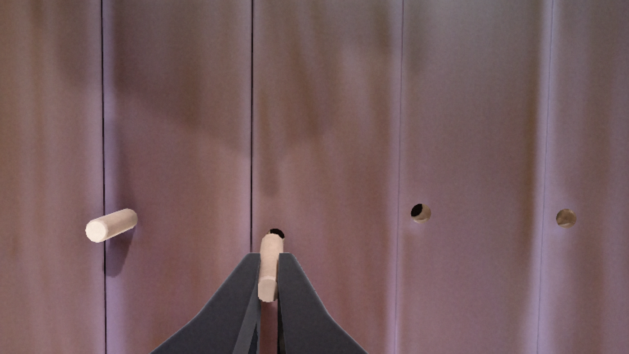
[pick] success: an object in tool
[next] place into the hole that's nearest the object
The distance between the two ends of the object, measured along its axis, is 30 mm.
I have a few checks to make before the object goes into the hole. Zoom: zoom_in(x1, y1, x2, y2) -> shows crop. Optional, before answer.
zoom_in(220, 210, 320, 310)
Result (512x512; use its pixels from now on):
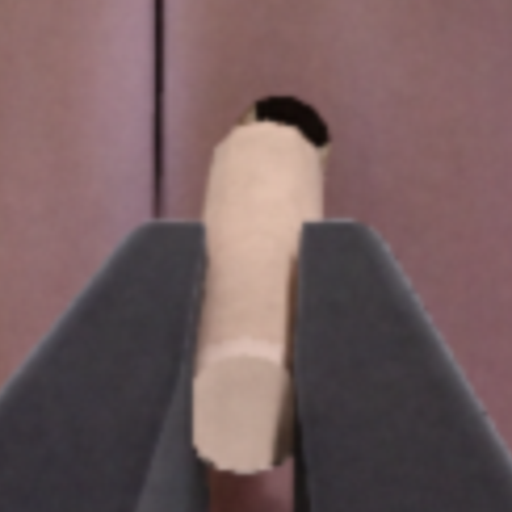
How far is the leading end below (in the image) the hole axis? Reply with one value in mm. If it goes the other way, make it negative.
-1
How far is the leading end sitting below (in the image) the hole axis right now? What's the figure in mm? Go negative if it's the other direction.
-1
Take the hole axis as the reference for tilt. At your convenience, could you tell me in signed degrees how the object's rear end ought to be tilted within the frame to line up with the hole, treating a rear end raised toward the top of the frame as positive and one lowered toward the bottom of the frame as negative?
+6°
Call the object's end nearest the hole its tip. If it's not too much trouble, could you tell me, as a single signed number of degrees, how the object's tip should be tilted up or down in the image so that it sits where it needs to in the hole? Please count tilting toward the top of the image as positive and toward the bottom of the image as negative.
-6°
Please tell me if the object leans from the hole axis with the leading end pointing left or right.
Left
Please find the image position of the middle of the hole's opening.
(279, 146)
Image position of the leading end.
(266, 171)
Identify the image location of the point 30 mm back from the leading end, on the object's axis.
(244, 412)
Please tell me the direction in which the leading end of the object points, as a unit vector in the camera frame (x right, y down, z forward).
[-0.05, -0.18, 0.98]
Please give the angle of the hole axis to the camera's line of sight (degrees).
12°
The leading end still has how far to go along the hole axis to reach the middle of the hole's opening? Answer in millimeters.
Can't tell exactly from nearly end-on: about 4 to 19 mm. A look from the side would help.
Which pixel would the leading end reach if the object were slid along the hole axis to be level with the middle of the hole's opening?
(286, 132)
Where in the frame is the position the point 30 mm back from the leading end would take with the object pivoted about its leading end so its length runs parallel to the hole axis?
(184, 327)
